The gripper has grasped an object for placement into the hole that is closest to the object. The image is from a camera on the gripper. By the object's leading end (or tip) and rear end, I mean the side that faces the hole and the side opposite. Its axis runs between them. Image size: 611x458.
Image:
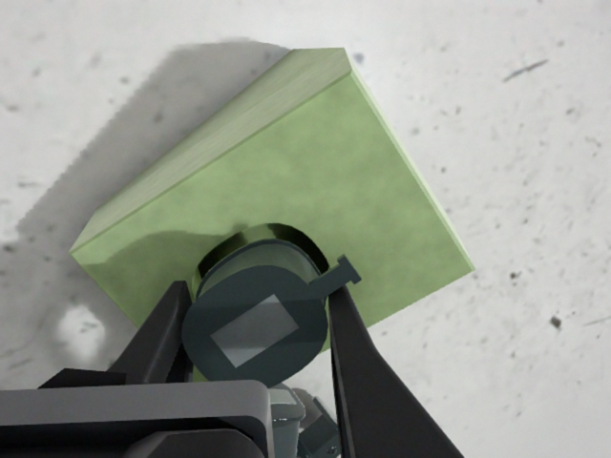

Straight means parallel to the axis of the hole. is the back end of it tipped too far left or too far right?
left

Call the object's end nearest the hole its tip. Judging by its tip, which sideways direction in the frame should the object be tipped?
Left

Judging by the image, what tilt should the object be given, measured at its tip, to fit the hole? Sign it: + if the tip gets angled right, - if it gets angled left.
-3°

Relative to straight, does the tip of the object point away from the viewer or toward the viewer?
away

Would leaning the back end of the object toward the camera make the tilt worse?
Yes

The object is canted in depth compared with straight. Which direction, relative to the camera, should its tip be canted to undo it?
Toward the camera
